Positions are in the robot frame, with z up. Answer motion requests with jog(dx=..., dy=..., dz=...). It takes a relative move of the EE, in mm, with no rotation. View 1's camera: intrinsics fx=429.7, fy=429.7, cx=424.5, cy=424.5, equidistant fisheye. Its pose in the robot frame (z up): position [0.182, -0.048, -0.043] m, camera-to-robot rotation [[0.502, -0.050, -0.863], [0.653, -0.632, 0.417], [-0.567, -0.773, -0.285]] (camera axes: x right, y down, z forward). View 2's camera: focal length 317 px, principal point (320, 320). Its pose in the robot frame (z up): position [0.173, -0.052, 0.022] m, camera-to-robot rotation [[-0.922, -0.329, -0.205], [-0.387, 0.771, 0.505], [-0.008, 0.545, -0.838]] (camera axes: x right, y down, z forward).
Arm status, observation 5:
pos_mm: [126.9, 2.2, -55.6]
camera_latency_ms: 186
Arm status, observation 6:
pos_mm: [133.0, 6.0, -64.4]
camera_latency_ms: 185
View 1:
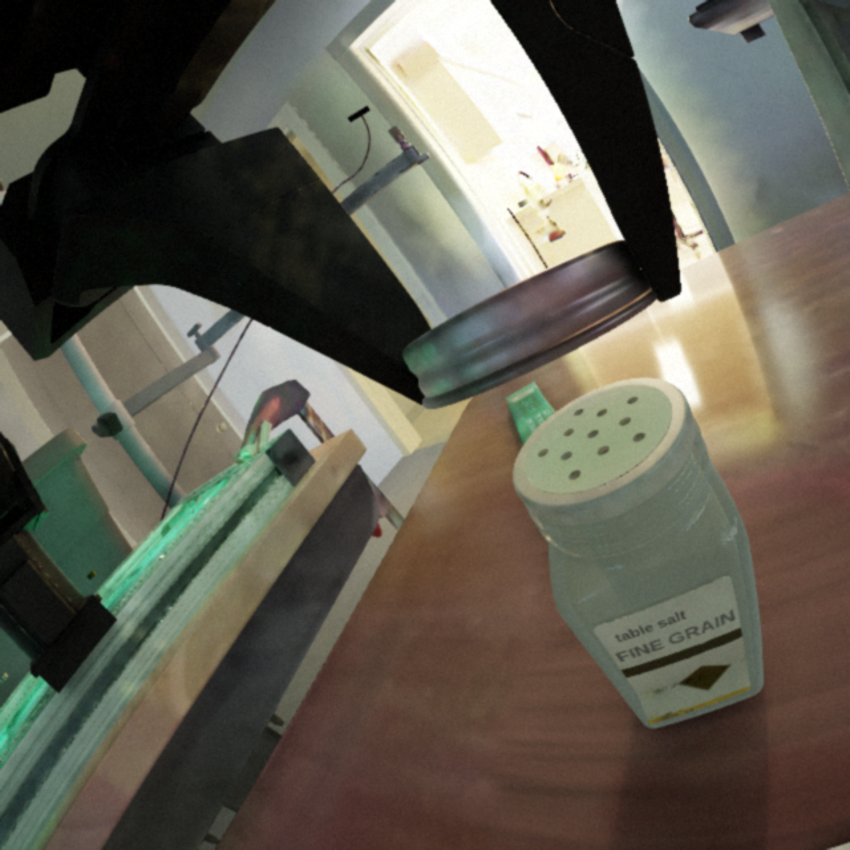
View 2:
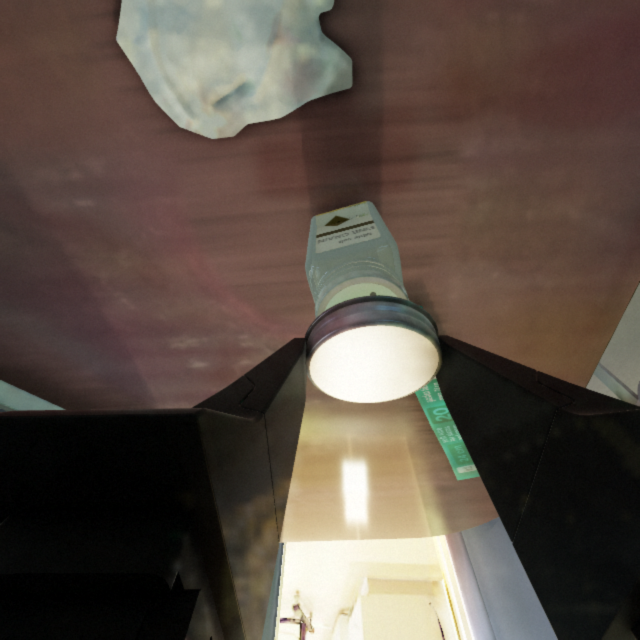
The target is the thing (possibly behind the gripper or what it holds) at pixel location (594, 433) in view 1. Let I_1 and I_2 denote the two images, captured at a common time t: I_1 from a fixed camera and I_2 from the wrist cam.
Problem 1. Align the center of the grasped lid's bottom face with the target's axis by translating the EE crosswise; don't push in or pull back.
jog(dx=-2.3, dy=3.5, dz=0.0)
